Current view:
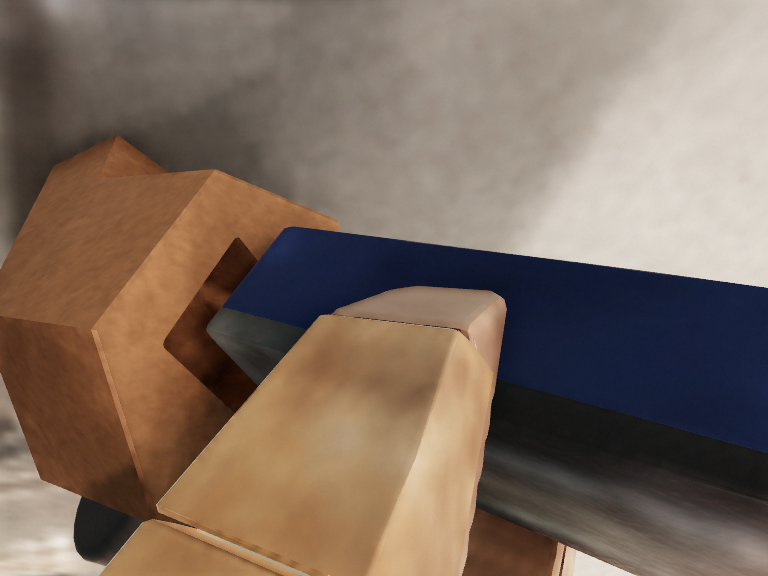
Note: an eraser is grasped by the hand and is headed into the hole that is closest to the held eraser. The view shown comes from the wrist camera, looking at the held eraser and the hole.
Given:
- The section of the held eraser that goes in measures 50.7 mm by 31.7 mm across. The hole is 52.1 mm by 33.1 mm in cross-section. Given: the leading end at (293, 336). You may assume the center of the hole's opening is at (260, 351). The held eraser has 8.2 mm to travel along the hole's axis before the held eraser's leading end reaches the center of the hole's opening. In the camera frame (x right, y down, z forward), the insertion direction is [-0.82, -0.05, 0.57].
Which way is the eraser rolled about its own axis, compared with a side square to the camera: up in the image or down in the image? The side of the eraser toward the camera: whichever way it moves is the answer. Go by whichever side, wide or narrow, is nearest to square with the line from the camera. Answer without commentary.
up
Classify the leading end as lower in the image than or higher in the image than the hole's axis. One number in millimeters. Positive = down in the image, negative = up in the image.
-4.8
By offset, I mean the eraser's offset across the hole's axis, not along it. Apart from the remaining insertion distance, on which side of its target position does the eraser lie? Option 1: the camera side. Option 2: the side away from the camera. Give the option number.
2
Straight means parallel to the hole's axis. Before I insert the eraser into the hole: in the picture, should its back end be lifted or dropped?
Lifted
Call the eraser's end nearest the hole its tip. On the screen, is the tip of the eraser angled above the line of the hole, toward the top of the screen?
Yes
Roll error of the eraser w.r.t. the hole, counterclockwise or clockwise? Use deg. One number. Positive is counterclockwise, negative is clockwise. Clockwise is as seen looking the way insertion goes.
0
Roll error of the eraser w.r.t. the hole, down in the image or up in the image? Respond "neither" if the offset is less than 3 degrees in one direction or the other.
neither
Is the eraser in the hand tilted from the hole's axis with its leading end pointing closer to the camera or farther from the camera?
farther
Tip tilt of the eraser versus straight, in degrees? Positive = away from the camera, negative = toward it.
+3°
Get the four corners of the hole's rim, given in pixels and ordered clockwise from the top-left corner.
(237, 235), (334, 356), (282, 456), (160, 344)
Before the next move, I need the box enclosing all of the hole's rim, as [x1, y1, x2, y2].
[160, 235, 334, 456]
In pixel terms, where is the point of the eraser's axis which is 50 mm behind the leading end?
(458, 384)
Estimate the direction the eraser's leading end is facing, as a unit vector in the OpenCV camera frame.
[-0.77, -0.15, 0.62]
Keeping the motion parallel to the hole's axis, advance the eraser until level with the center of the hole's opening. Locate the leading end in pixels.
(269, 334)
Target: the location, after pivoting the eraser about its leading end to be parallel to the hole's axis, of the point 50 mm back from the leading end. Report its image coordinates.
(469, 358)
